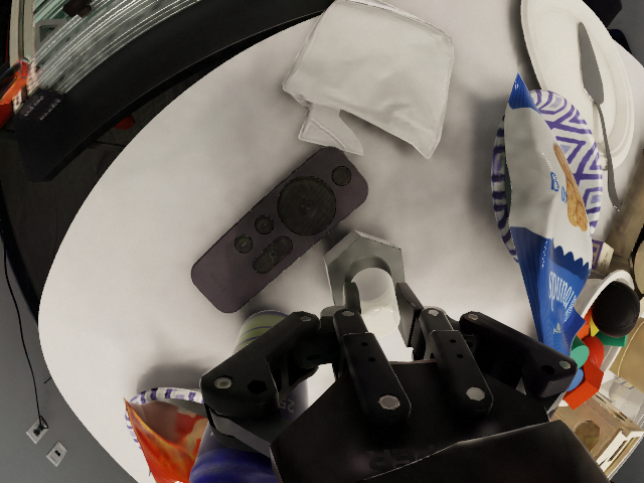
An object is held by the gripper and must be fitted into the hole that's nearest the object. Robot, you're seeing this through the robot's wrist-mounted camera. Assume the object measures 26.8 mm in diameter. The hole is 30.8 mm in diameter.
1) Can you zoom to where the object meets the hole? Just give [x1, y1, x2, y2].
[300, 240, 430, 370]
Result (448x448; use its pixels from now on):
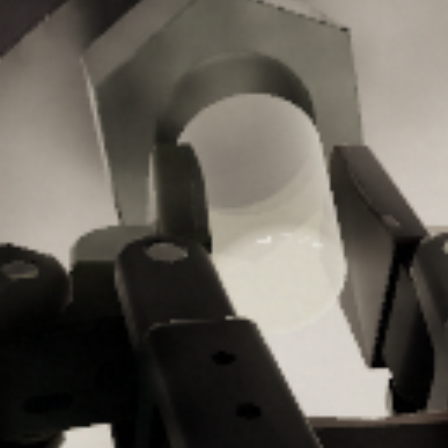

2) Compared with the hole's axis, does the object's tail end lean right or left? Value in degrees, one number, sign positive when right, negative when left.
-5

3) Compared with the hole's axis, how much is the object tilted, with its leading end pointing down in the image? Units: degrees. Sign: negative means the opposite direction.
-14

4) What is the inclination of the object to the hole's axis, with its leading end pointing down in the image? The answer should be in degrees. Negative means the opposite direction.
-14

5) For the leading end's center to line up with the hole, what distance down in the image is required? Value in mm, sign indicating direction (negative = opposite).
-2.9

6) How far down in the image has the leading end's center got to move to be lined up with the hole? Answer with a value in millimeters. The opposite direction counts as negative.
-2.9
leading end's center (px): (247, 157)
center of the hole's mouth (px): (236, 131)
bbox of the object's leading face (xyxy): [174, 93, 319, 216]
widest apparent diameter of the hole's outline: 165 px
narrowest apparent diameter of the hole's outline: 151 px
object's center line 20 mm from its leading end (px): (262, 224)
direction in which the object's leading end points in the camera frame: [0.02, -0.42, 0.91]
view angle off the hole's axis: 23°
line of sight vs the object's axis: 35°
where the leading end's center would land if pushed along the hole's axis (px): (239, 146)
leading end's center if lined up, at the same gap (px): (244, 142)
